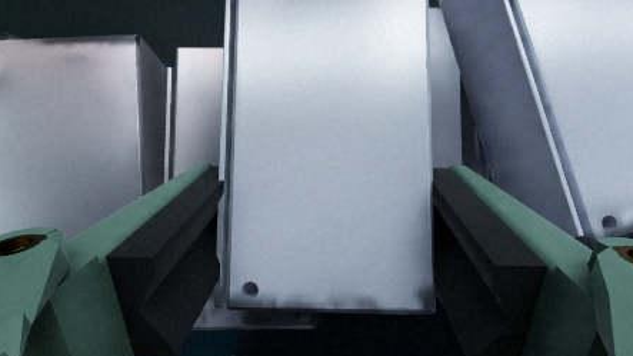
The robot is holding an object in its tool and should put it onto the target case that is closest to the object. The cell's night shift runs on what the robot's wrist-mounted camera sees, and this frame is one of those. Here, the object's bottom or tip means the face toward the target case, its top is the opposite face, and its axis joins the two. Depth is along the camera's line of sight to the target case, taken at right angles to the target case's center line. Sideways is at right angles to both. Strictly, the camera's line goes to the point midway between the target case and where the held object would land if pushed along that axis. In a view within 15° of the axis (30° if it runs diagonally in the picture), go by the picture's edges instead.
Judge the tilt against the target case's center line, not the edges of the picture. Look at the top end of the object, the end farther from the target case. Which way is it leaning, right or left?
Left

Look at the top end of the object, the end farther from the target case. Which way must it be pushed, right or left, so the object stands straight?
Right

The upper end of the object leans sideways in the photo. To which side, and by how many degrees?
Left, 5°

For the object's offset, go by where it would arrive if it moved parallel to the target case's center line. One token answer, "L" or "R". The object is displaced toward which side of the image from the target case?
L

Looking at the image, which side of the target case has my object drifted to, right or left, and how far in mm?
Left, 18.1 mm

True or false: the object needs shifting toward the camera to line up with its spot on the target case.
False

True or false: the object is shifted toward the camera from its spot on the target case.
True

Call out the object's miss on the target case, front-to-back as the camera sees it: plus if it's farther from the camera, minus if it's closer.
-16.5 mm
